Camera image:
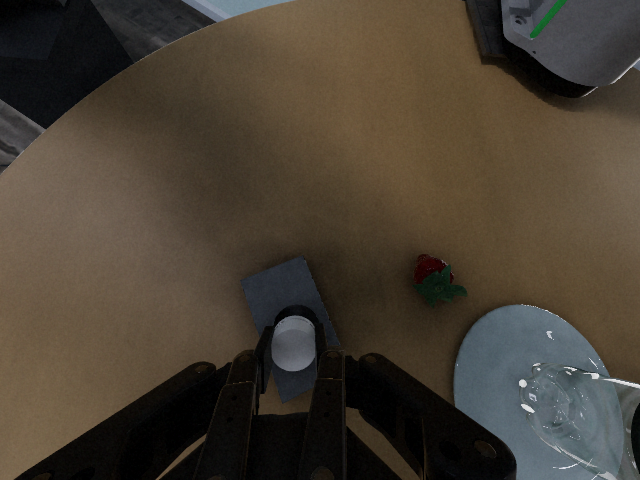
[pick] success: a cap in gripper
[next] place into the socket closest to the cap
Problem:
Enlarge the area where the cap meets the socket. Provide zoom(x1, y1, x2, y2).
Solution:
zoom(230, 270, 350, 390)
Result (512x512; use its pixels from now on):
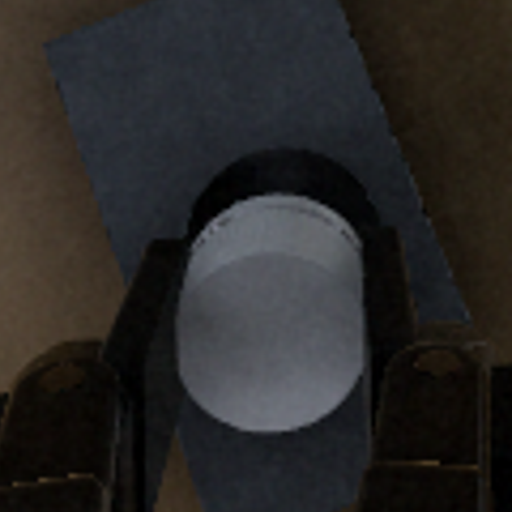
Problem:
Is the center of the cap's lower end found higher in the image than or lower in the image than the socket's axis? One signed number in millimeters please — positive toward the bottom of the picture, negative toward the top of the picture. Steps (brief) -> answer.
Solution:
Leading end at (277, 282), socket at (282, 255)
Gap along the axis ≈ 5.7 mm
Pushed straight in, it lands at (277, 276)
Its miss has a component of 21.0 px toward the bottom of the picture
Scale that way ≈ 6.14 px/mm
Offset = 21.0 / 6.14 = 3.4 mm
=> 3.4
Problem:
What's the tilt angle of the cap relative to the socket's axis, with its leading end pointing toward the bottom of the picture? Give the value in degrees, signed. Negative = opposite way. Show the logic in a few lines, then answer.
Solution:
Leading end at (277, 282)
10 mm back along its center line: (273, 317)
If it were straight, that would be at (277, 293)
The difference has a component of 24.4 px toward the bottom of the picture
At about 6.87 px/mm, that's 24.4 / 6.87 = 3.6 mm
Its rear end leans asin(3.6 / 10) = 21° that way, so its leading end points toward the top of the picture
=> -21
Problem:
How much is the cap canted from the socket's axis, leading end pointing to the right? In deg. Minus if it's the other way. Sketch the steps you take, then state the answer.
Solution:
Leading end at (277, 282)
10 mm back along its center line: (273, 317)
If it were straight, that would be at (277, 293)
The difference has a component of 2.9 px to the left
At about 6.36 px/mm, that's 2.9 / 6.36 = 0.5 mm
Its rear end leans asin(0.5 / 10) = 3° that way, so its leading end points to the right
=> 3
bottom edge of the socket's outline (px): (279, 370)
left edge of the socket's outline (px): (177, 257)
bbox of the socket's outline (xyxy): [178, 147, 385, 369]
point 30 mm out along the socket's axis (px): (282, 286)
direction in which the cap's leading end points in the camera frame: [-0.05, -0.11, 0.99]
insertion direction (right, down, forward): [-0.11, 0.25, 0.96]
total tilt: 21°
